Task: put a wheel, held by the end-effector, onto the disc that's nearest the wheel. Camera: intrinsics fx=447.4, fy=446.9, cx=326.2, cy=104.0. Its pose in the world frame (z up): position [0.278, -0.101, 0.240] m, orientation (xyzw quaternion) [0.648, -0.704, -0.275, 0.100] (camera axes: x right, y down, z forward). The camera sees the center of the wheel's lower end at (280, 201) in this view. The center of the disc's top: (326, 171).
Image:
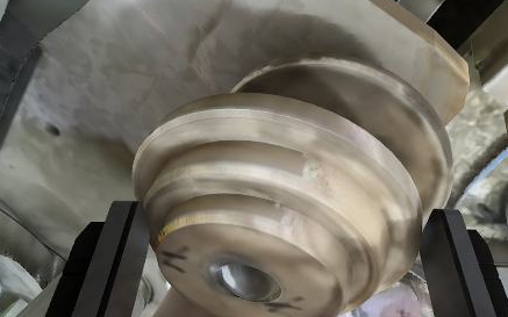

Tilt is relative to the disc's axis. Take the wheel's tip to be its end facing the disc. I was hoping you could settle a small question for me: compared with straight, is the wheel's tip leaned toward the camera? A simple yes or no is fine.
Yes
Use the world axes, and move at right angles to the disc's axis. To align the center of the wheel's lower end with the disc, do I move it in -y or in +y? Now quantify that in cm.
1.07 cm -y
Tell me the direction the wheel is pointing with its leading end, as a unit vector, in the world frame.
[0.11, 0.01, -0.99]
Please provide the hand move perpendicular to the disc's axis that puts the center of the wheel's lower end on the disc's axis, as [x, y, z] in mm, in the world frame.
[-4.3, -10.7, 0.0]
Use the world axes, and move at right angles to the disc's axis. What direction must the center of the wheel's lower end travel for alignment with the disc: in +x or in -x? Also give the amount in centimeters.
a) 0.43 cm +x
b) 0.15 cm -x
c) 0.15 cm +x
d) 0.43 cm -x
d
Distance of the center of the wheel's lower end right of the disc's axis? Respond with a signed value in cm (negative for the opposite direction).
-1.15
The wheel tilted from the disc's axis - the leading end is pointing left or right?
left
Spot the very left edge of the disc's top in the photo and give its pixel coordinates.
(212, 127)
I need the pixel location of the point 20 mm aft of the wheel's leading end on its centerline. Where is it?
(262, 251)
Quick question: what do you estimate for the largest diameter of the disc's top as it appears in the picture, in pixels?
244
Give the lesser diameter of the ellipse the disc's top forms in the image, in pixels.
185
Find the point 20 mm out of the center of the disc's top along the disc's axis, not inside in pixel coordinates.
(313, 207)
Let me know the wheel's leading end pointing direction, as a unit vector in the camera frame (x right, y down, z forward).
[0.19, -0.61, 0.77]
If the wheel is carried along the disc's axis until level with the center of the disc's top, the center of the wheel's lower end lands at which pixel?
(297, 161)
